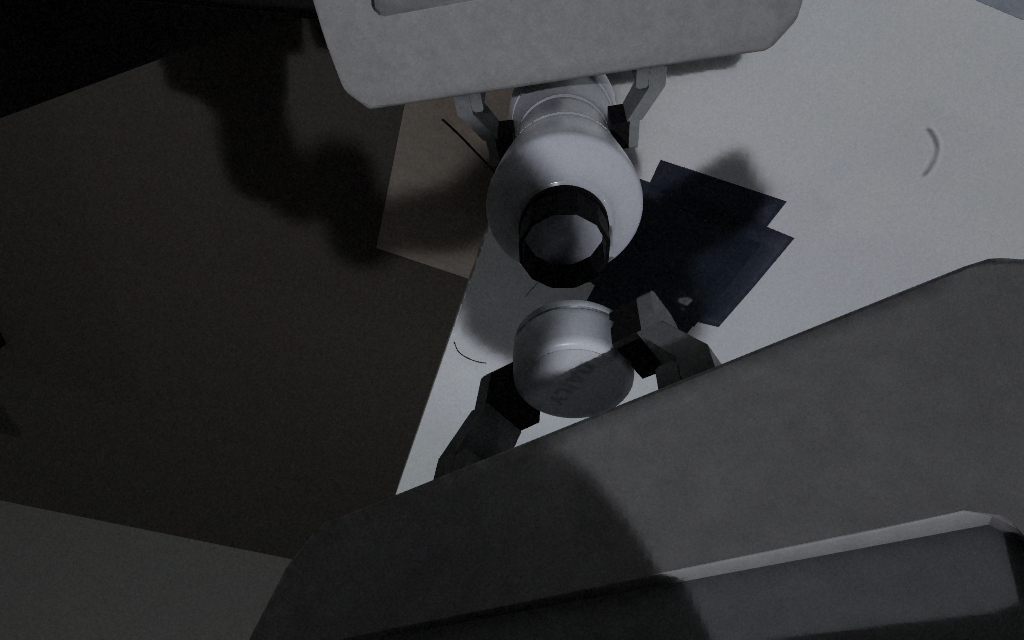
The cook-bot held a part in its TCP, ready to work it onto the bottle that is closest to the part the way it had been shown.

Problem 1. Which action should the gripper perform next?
Move the part 2.1 mm left and 17.8 mm closer to the camera. Then push it straight on.
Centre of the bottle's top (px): [563, 252]
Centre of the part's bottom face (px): [571, 343]
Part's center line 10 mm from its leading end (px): [572, 364]
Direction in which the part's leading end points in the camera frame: [0.07, -0.66, 0.75]
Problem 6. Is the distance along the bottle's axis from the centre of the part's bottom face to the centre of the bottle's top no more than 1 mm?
No
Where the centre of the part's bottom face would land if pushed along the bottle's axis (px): [570, 289]
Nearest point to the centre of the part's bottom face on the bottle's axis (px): [564, 304]
